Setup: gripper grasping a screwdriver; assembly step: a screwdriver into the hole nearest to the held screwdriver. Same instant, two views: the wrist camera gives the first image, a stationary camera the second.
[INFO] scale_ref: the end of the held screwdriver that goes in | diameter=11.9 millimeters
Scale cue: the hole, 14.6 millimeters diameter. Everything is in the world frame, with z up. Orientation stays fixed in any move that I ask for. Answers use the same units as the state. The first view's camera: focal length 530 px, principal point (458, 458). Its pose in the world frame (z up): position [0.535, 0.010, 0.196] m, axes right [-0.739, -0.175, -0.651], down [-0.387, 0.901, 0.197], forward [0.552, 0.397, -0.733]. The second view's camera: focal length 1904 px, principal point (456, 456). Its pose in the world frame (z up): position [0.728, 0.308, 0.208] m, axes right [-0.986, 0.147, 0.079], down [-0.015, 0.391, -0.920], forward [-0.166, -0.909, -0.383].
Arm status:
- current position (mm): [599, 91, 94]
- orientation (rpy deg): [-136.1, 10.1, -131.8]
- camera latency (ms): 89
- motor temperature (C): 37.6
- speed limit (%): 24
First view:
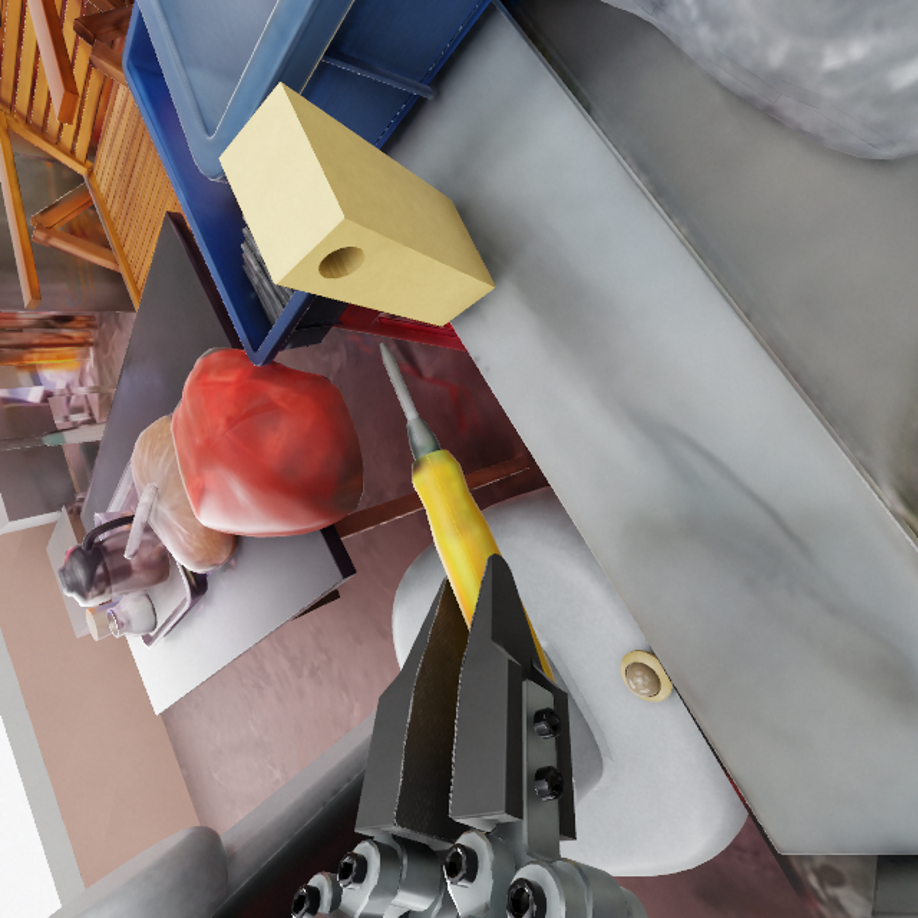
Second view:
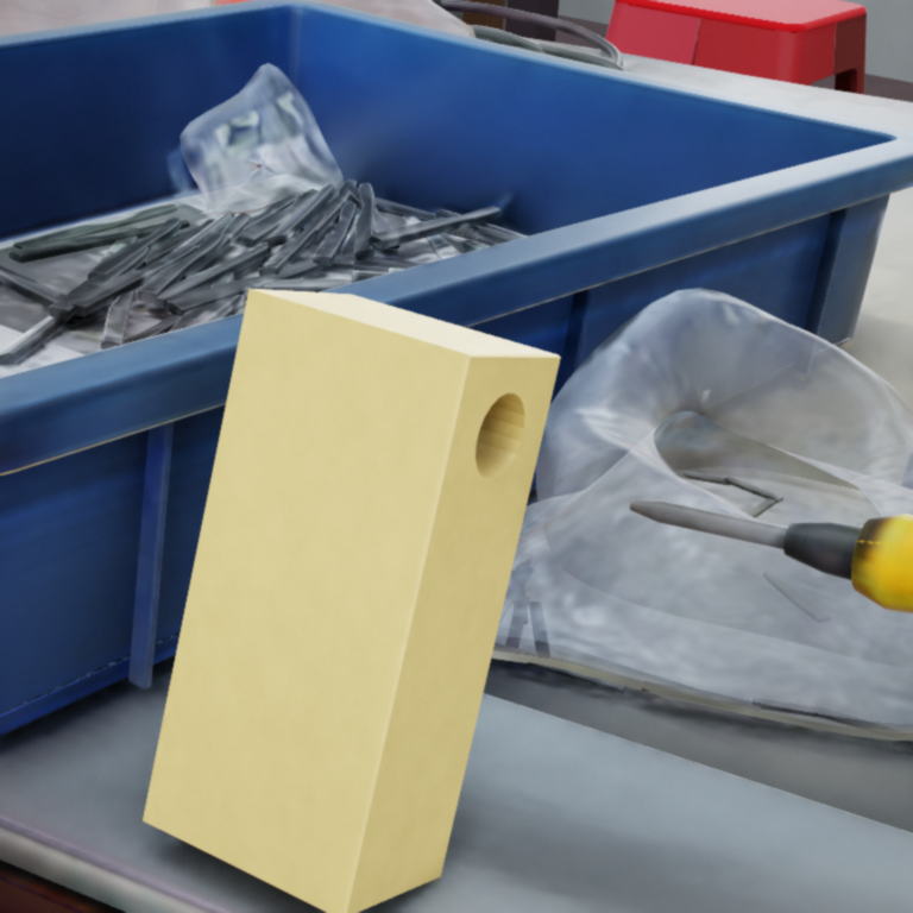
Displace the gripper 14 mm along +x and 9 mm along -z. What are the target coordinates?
[613, 91, 85]
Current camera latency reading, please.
89 ms
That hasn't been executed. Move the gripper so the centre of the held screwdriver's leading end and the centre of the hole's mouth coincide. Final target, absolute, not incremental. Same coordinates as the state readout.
[617, 71, 97]
